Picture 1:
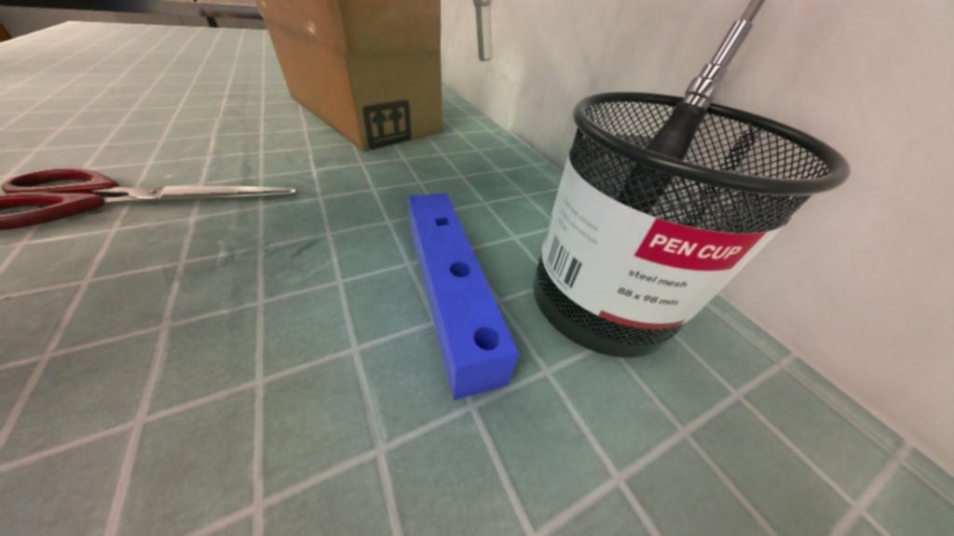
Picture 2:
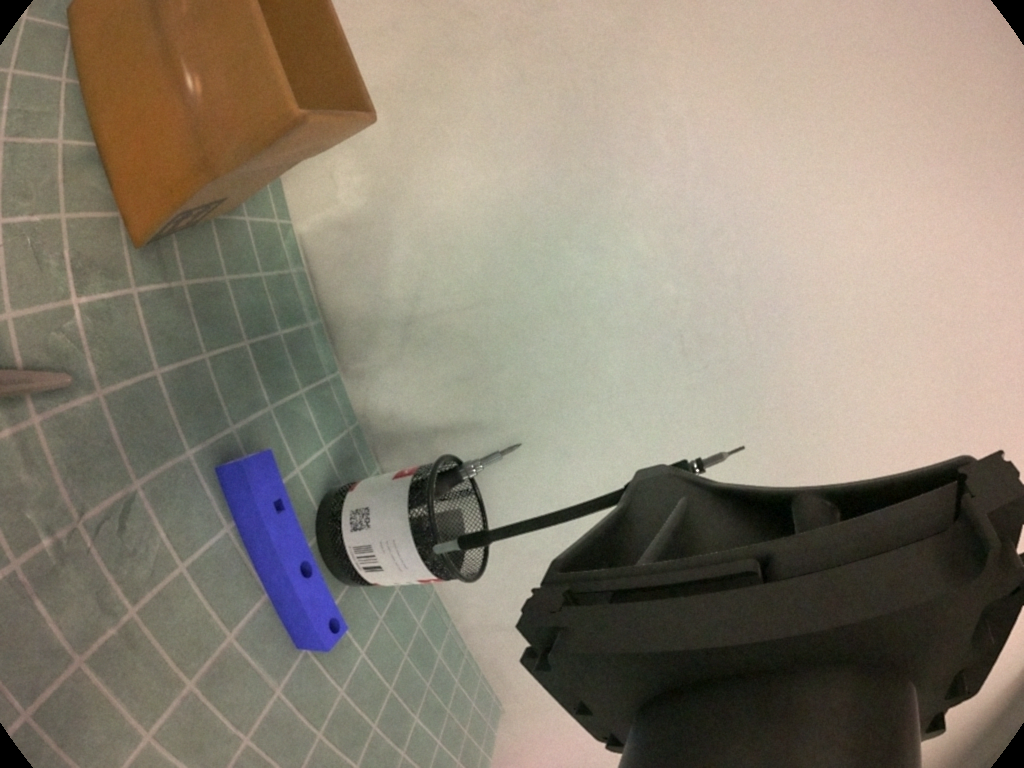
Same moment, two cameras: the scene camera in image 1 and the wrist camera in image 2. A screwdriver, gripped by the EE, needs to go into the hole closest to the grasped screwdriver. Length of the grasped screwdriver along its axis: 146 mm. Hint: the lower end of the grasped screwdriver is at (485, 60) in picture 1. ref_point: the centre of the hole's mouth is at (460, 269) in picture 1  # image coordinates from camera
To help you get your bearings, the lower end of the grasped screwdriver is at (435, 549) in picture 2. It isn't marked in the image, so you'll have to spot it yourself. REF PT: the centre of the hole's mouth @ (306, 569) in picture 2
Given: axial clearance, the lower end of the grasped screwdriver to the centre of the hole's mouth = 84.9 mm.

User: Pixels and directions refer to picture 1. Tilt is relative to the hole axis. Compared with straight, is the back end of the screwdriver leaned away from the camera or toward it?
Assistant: Away from the camera
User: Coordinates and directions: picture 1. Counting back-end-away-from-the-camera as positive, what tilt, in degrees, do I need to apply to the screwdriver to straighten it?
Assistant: -6 degrees
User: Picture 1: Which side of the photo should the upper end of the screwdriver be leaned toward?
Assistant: The right.
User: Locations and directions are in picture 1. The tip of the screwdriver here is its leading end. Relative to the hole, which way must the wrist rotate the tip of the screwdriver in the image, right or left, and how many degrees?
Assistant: Left, 9 degrees
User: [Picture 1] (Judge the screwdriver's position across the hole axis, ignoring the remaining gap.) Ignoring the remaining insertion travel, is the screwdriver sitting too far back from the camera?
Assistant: Yes.
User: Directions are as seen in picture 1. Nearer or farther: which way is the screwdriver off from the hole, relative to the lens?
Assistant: Farther
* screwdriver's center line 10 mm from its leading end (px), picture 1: (483, 17)
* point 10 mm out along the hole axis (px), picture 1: (461, 254)
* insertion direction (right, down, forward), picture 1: [-0.09, 0.72, 0.69]
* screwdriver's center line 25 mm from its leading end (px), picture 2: (477, 539)
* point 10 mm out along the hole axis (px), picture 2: (318, 568)
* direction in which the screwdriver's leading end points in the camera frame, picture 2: [-0.86, 0.39, 0.33]
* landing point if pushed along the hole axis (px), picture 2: (308, 562)
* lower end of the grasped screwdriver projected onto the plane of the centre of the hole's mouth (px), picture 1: (467, 264)
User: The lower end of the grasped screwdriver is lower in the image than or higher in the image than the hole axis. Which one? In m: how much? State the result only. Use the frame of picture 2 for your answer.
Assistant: 0.0040 m higher
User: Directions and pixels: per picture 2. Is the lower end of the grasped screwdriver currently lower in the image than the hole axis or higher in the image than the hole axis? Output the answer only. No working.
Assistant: higher
